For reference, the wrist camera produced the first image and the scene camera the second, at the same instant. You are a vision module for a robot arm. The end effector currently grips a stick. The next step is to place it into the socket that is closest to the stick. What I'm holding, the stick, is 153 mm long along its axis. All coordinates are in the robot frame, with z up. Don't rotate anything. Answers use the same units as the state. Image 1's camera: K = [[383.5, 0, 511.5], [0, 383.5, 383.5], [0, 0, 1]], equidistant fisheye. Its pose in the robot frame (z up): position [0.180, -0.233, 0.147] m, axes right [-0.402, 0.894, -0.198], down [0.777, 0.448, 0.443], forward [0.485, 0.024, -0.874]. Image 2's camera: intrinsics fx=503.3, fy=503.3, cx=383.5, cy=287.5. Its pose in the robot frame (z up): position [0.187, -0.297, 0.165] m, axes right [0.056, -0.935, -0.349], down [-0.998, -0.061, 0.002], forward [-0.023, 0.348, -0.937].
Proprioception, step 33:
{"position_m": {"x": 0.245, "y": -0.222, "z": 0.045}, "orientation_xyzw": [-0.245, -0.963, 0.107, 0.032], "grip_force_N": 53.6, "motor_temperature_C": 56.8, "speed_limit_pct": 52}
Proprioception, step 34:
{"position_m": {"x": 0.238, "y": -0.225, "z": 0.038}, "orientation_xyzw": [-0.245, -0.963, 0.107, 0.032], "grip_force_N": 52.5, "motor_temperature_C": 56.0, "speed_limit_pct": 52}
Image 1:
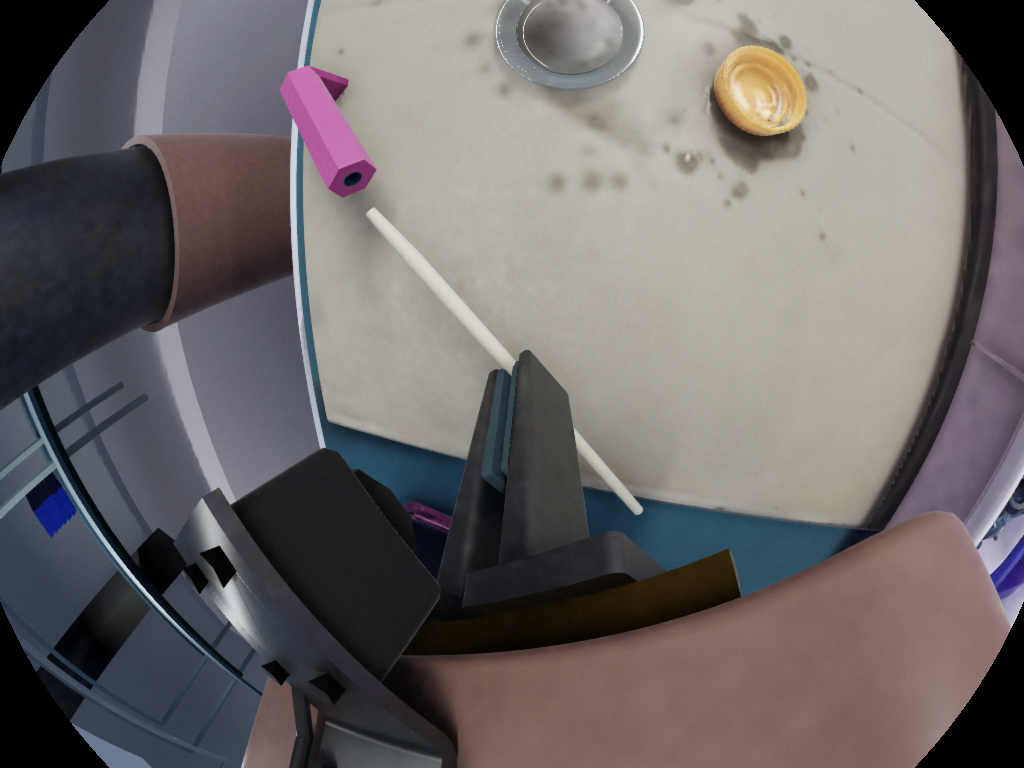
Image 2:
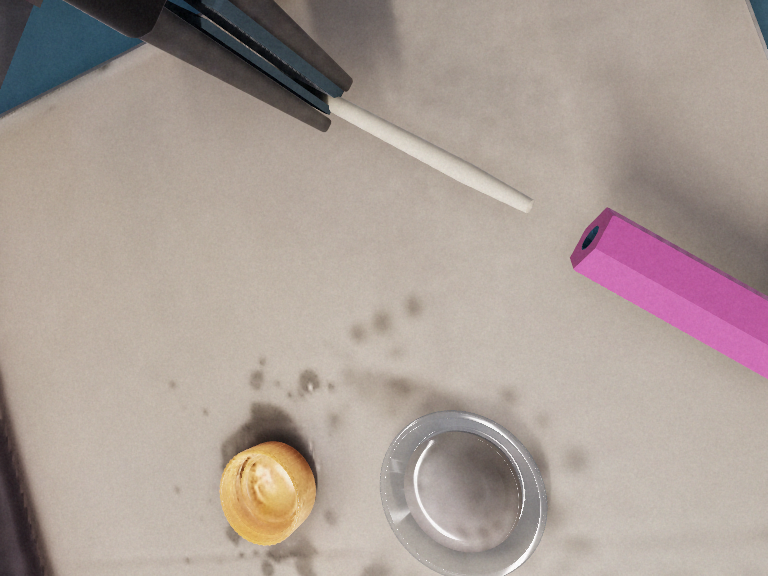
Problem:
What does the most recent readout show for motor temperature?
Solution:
56.0 C
